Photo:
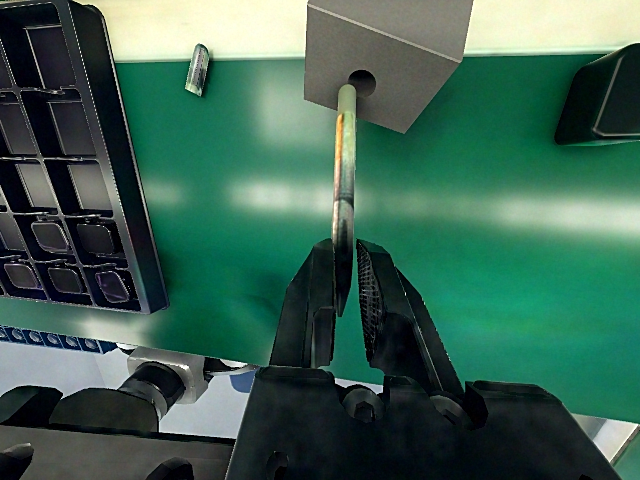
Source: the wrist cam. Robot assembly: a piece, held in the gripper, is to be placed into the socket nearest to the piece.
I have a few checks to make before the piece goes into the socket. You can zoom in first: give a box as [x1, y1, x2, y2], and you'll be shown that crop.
[290, 20, 410, 140]
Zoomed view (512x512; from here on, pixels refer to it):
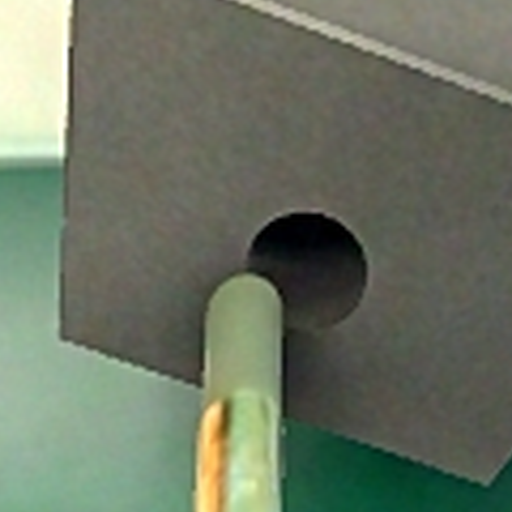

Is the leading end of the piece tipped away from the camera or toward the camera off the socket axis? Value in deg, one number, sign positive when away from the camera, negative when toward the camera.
0

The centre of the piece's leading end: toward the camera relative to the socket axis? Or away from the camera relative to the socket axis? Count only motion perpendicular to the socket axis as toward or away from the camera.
away
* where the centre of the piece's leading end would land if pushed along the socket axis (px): (249, 288)
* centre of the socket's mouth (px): (305, 275)
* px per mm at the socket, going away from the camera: 7.5
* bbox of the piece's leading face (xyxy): [207, 268, 283, 335]
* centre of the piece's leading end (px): (245, 303)

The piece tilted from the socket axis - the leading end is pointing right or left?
left

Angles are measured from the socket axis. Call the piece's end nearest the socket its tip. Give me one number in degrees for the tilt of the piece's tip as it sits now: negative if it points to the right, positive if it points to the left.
+13°

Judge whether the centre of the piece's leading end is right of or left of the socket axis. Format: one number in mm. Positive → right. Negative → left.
-6

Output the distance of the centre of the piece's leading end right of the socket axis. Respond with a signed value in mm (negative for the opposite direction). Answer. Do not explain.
-6
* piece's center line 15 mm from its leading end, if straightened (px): (216, 401)
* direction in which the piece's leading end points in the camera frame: [0.05, -0.99, 0.15]
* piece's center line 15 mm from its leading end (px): (241, 407)
